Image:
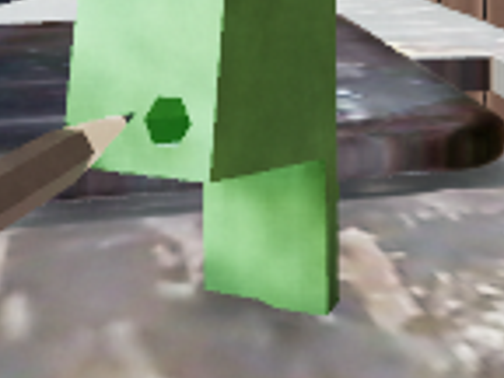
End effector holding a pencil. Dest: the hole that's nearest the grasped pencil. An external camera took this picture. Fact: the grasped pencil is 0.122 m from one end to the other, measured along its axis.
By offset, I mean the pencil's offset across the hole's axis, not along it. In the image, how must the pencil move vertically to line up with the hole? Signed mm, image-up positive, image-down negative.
-1.4 mm
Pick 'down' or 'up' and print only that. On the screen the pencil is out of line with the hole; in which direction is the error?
up
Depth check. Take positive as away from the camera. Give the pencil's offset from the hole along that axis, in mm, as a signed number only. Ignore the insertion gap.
+2.2
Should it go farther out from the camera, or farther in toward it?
Farther in toward the camera, 2.2 mm.
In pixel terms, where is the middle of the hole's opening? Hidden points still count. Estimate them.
(167, 121)
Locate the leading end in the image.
(133, 114)
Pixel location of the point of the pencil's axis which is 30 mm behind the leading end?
(8, 189)
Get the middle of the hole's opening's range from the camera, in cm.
14.8 cm
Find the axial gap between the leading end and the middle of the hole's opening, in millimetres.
6.0 mm
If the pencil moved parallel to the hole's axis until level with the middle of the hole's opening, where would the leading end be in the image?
(154, 112)
